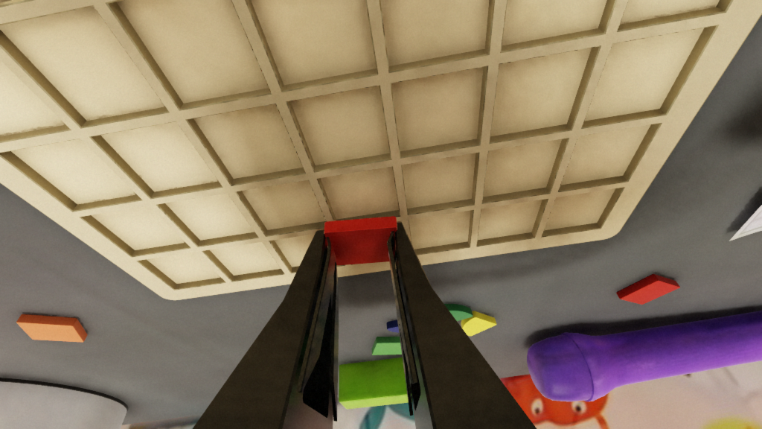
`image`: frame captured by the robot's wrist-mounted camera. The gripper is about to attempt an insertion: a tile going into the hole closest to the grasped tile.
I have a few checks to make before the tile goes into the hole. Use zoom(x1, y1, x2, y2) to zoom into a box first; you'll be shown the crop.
zoom(280, 140, 440, 300)
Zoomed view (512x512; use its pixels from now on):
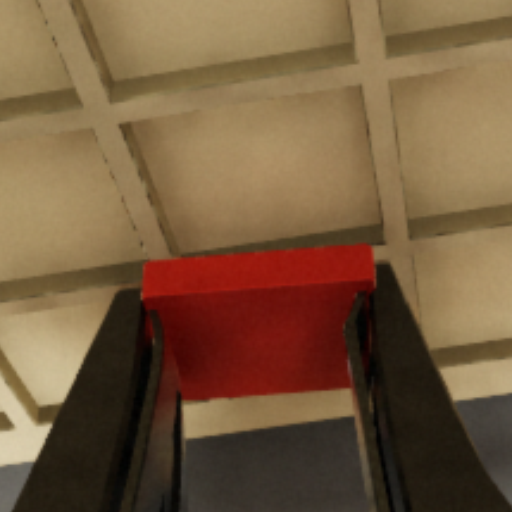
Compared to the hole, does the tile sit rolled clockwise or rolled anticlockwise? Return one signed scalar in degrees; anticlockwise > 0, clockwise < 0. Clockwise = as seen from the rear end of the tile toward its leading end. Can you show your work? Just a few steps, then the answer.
Across its leading end, its midline runs from (163, 318) to (375, 301)
Matched to the hole, that would run from (165, 322) to (374, 297)
So it's rolled about 4° clockwise
So: -4
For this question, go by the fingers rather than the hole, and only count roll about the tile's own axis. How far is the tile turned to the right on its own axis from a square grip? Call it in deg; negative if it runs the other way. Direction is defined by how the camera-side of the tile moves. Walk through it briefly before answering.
Across its leading end, its midline runs from (163, 318) to (375, 301)
Square in the fingers, that would run from (162, 317) to (375, 302)
So it's rolled about 1° to the left
So: -1
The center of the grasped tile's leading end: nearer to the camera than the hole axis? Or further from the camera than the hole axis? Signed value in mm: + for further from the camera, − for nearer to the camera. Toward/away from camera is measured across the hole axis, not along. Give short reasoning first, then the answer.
Leading end at (269, 309), hole at (262, 188)
Gap along the axis ≈ 10.2 mm
Pushed straight in, it lands at (265, 244)
Its miss has a component of 56.8 px further from the camera
Scale that way ≈ 5.57 px/mm
Offset = 56.8 / 5.57 = 10.2 mm
So: 10.2
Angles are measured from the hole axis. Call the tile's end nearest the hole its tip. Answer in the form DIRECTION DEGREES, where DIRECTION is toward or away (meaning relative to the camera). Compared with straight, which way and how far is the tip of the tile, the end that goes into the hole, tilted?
toward 6
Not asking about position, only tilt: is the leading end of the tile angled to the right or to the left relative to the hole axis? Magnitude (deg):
1 deg right
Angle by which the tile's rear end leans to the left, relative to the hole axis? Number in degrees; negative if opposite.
1
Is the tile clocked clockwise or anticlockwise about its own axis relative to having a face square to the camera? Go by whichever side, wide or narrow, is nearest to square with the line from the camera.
Anticlockwise
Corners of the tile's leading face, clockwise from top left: (141, 259), (372, 240), (377, 353), (181, 368)
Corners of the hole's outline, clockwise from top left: (119, 124), (360, 85), (385, 243), (179, 274)
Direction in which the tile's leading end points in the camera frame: [-0.05, -0.82, 0.58]
